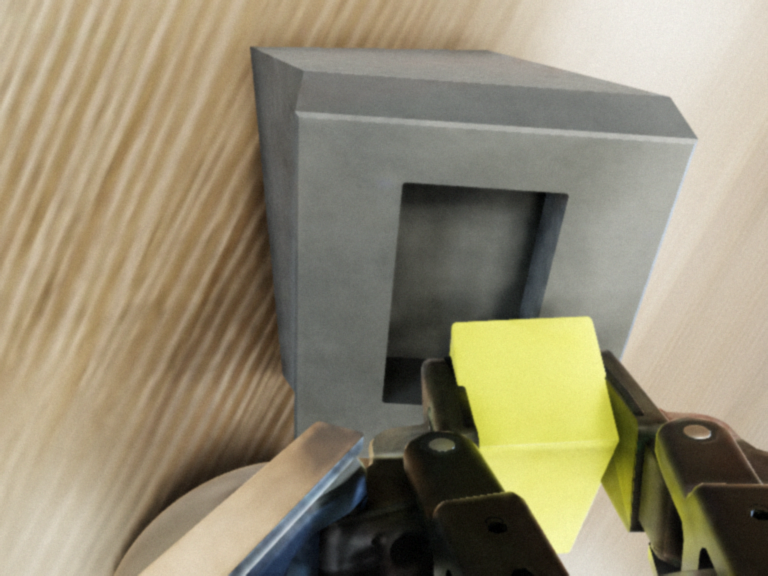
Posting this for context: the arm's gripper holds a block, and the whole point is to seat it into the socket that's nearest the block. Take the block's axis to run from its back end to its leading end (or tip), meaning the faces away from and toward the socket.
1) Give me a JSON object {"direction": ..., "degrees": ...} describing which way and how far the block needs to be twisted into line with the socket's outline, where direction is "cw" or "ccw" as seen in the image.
{"direction": "cw", "degrees": 6}

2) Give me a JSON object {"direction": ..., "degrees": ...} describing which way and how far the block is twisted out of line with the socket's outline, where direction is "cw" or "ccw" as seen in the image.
{"direction": "ccw", "degrees": 6}

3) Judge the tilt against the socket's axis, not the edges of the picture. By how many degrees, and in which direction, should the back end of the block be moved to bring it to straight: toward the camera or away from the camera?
14°, toward the camera

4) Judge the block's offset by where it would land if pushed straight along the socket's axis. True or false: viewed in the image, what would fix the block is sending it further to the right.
False

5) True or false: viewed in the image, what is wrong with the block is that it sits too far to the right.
True

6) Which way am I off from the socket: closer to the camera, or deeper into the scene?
Deeper into the scene.
